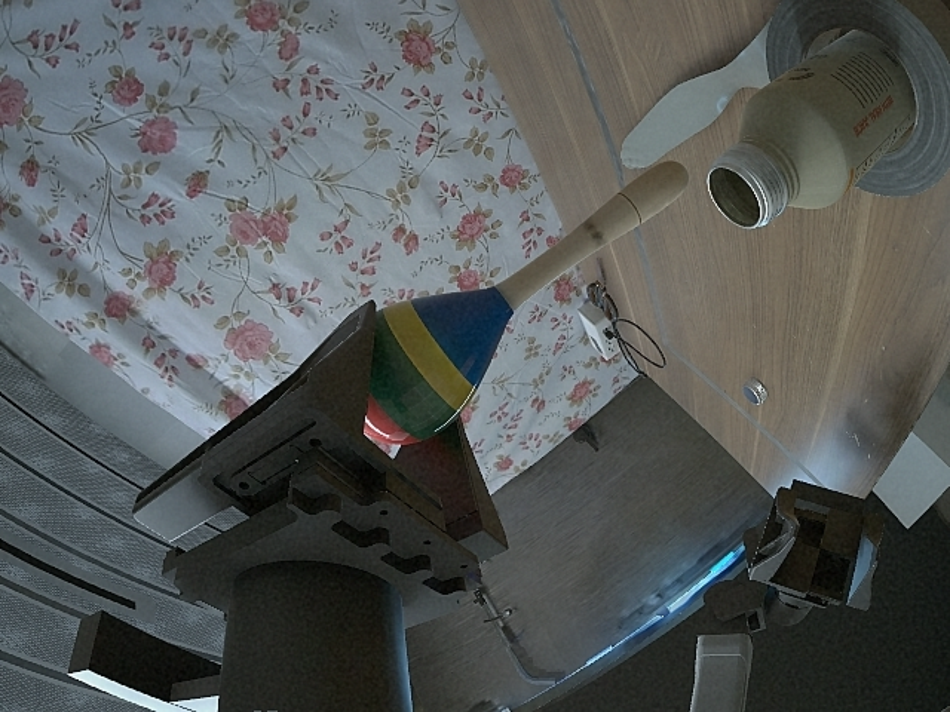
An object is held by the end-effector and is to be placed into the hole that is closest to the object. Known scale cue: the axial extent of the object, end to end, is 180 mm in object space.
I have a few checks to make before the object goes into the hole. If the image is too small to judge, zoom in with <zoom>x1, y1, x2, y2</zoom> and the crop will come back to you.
<zoom>600, 60, 810, 270</zoom>
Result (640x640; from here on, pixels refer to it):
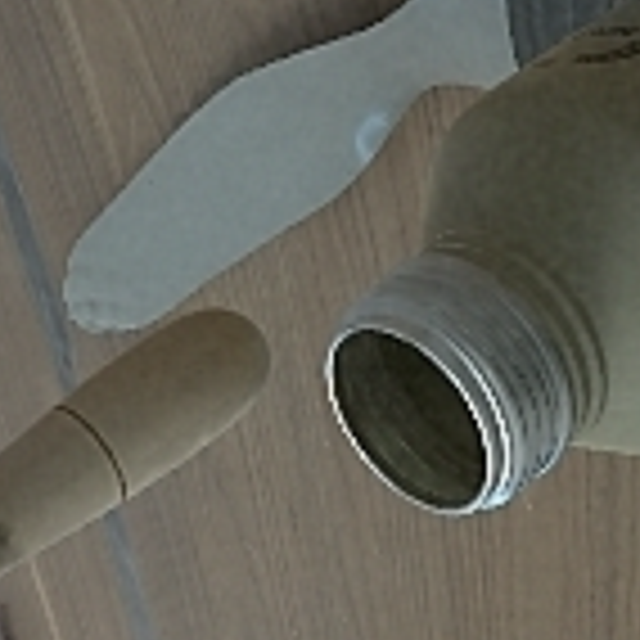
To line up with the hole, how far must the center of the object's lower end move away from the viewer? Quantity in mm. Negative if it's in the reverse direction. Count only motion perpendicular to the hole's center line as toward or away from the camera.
-6
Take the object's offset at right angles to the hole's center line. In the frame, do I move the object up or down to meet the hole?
down
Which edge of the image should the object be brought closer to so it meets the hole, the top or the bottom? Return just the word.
bottom
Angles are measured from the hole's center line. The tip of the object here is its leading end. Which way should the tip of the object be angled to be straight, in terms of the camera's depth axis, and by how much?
Away from the camera, 4°
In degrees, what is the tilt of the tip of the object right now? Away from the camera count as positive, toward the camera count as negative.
-4°
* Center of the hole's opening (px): (406, 421)
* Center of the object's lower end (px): (255, 333)
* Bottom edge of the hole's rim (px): (465, 505)
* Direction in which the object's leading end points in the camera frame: [0.80, -0.59, -0.06]
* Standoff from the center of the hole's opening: 9 mm
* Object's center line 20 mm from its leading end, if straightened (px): (162, 400)
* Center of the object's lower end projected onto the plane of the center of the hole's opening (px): (293, 307)
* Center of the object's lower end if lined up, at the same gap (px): (369, 450)
